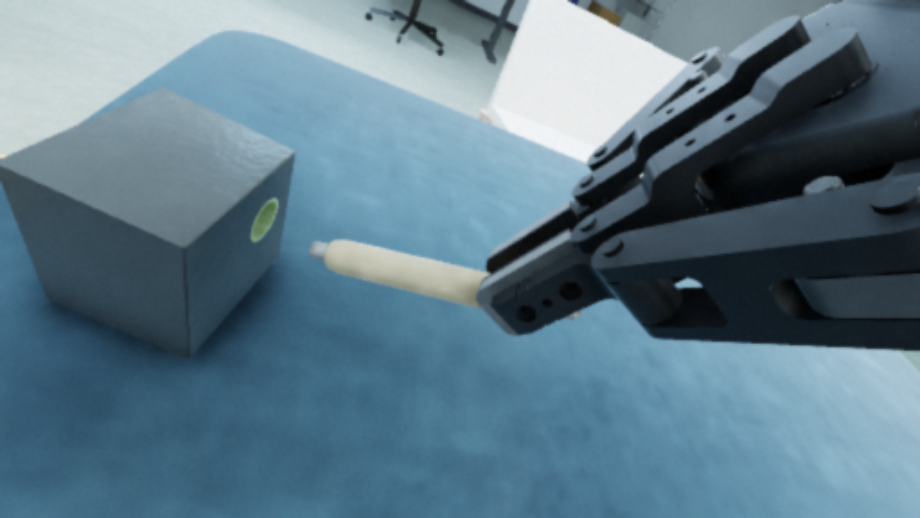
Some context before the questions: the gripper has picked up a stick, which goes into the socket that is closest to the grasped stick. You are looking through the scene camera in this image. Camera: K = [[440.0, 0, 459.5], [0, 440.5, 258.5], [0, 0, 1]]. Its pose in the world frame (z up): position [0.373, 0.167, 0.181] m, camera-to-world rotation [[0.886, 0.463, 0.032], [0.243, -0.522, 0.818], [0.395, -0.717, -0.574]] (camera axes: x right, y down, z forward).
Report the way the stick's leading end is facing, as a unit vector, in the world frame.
[-0.96, -0.03, -0.28]

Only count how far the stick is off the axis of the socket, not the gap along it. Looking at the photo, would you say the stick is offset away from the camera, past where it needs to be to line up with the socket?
No

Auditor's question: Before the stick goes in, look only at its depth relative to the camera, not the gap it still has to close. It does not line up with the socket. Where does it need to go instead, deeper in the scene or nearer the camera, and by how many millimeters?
Deeper in the scene, 2.9 mm

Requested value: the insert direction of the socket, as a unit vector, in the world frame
[-1.00, -0.07, 0.00]

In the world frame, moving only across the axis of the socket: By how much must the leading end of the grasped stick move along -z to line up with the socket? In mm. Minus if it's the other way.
0.1

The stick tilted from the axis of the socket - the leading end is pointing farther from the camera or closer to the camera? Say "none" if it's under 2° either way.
Farther

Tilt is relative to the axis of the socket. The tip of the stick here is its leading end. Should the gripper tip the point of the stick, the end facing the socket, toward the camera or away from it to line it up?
Toward the camera

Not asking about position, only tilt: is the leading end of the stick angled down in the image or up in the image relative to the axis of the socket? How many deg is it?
Down, 11°

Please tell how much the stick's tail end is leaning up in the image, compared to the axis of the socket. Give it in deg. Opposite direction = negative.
11

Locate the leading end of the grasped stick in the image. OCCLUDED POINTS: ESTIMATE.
(311, 248)

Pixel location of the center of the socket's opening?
(264, 220)

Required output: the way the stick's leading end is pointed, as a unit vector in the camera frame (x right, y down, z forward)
[-0.97, -0.22, 0.10]

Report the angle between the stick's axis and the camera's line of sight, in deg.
66°

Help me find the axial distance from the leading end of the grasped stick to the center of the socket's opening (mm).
20.5 mm

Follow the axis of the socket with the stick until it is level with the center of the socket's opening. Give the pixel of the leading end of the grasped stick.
(259, 224)

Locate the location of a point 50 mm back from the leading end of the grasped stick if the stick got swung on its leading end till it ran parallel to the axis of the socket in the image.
(434, 305)

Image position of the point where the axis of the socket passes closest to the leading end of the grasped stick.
(316, 243)
